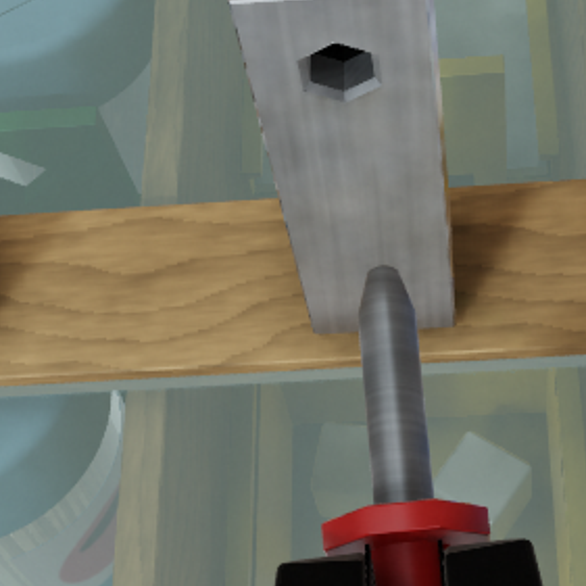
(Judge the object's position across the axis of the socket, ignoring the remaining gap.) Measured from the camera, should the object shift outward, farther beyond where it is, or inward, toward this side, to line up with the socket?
Inward

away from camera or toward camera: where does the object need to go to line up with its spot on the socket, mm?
toward camera, 7 mm

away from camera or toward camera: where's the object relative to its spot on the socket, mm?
away from camera, 7 mm

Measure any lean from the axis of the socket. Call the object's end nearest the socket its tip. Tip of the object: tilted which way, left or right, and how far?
4° to the left

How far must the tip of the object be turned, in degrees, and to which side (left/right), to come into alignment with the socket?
4 degrees, right

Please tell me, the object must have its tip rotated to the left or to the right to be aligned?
To the right.

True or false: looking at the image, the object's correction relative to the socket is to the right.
False

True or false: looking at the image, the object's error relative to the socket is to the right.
True

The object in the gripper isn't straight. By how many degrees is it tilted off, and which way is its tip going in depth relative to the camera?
8°, tip toward the camera
